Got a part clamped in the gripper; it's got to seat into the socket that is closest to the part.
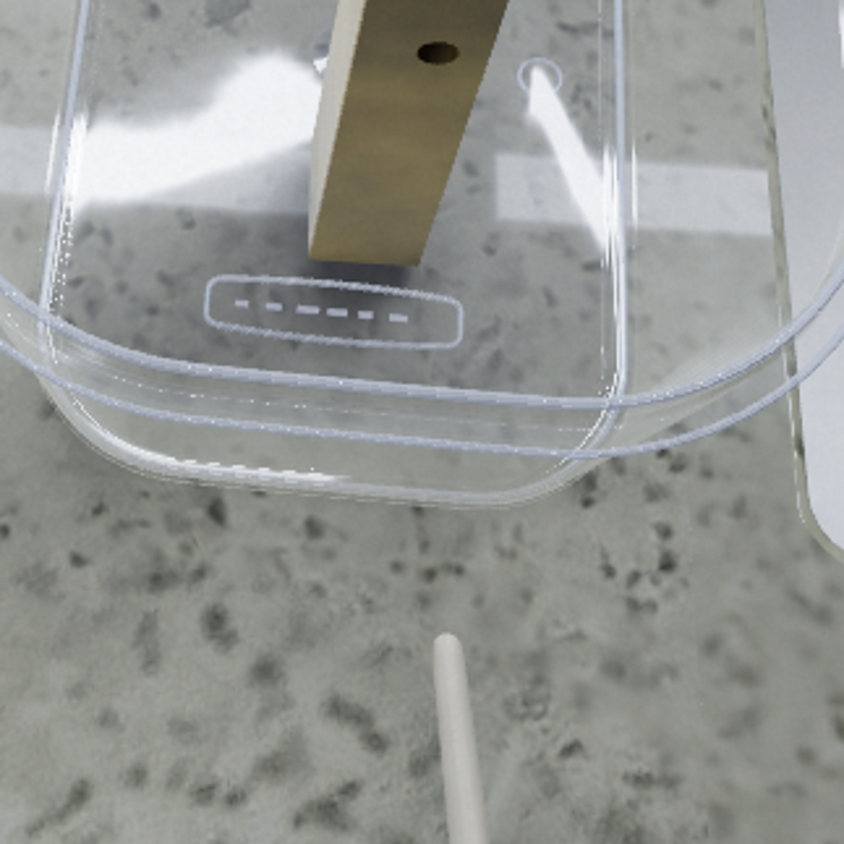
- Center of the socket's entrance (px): [438, 53]
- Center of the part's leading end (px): [445, 634]
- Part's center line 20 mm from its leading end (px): [466, 820]
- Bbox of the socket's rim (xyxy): [416, 42, 459, 64]
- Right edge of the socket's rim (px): [459, 53]
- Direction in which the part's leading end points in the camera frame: [-0.07, -0.92, 0.38]
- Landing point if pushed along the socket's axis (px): [439, 50]
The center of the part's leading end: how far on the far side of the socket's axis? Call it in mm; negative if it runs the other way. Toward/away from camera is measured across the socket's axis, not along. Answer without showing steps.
-1
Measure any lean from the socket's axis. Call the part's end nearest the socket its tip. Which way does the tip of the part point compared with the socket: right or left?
Left
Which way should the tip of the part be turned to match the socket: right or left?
Right
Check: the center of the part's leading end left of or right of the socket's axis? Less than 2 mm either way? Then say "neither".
neither
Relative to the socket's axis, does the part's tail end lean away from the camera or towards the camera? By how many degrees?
Away, 6.3°
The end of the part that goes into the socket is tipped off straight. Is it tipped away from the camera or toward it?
toward
